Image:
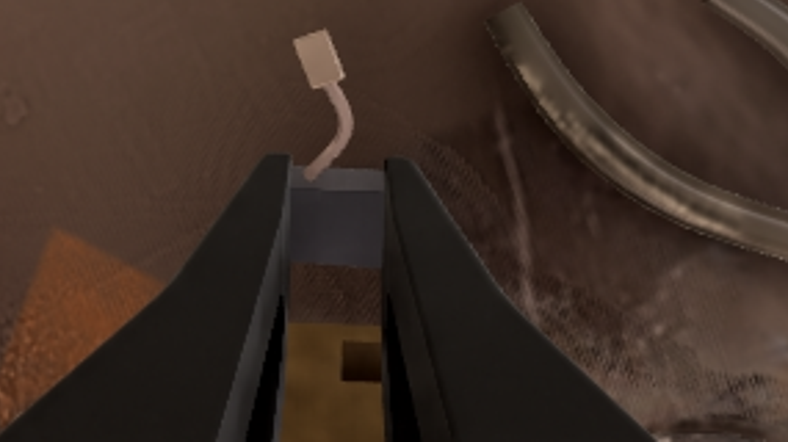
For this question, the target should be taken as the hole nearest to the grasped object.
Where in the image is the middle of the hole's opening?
(394, 362)
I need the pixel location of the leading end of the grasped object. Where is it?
(336, 254)
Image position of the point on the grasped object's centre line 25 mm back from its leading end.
(334, 58)
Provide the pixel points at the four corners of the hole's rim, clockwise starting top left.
(340, 340), (447, 344), (451, 385), (339, 381)
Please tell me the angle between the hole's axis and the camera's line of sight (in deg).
46°
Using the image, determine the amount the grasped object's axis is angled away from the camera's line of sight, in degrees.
56°
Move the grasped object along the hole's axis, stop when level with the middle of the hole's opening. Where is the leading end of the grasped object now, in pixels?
(335, 432)
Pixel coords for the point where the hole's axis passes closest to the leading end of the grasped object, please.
(400, 194)
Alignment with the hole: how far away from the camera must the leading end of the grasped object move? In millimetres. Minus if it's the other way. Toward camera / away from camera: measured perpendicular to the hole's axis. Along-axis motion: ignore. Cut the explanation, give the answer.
13
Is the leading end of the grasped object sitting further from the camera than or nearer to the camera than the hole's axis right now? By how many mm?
Nearer, 13 mm
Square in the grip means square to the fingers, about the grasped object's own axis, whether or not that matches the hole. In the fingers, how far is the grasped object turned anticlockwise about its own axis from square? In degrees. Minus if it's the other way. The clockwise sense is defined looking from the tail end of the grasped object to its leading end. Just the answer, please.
-6
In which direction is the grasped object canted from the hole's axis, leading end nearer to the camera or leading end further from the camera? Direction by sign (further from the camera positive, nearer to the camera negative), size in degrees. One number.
-4
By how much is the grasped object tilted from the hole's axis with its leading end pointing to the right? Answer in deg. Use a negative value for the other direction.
1
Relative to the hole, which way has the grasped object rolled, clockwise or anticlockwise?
Clockwise
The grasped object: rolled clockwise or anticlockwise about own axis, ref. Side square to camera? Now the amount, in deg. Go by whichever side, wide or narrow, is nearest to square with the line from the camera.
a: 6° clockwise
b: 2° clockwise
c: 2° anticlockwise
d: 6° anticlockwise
a
